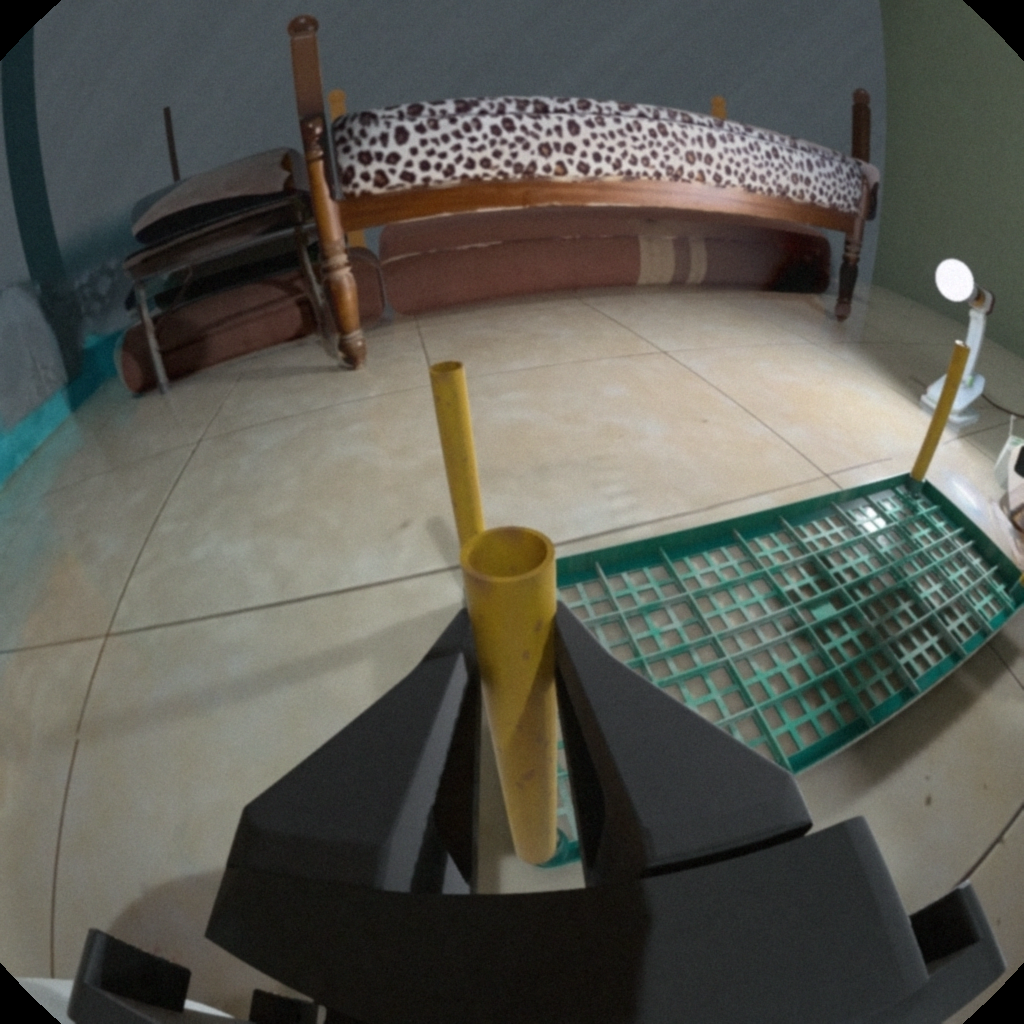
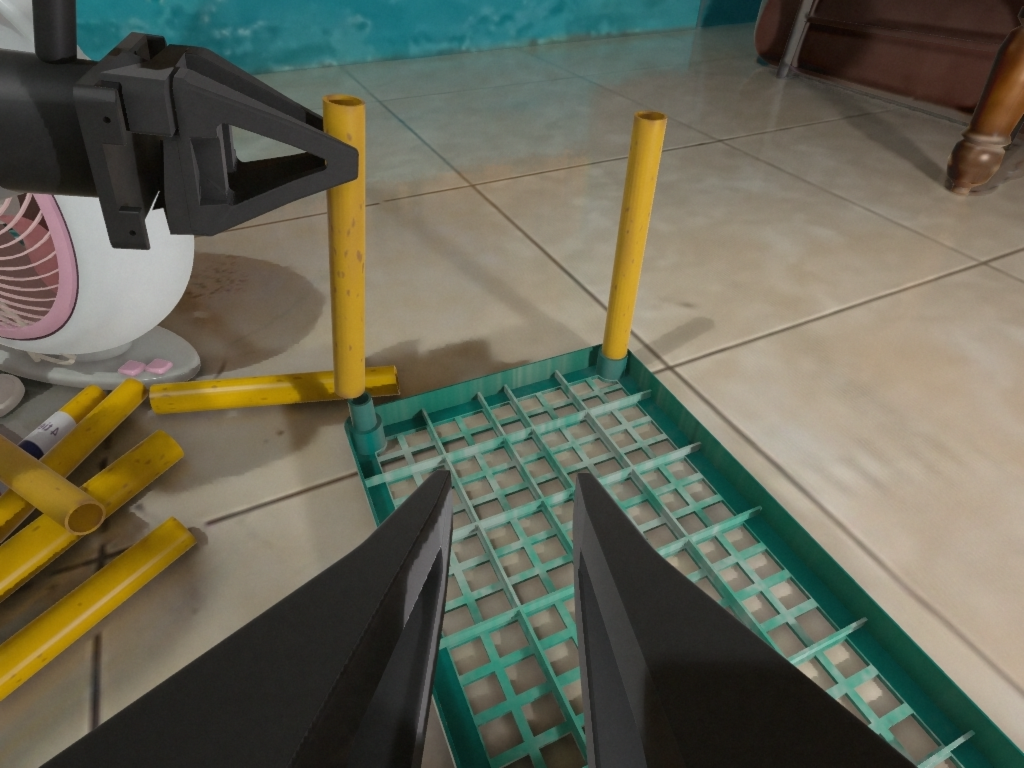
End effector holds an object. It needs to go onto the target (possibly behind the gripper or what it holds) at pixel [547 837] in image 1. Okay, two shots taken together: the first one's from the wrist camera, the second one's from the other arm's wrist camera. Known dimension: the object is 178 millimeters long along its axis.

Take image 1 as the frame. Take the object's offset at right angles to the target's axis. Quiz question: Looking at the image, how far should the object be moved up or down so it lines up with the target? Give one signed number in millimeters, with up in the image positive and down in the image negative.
+6 mm

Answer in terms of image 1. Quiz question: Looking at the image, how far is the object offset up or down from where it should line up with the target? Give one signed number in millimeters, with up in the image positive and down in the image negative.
-6 mm

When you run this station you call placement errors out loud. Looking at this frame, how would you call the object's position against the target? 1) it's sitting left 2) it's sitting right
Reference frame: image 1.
1

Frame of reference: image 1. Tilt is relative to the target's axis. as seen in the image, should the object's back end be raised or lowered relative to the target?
it should be lowered.

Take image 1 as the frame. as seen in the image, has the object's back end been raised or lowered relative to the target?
it's been raised.

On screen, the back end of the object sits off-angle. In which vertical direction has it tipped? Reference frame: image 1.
Up
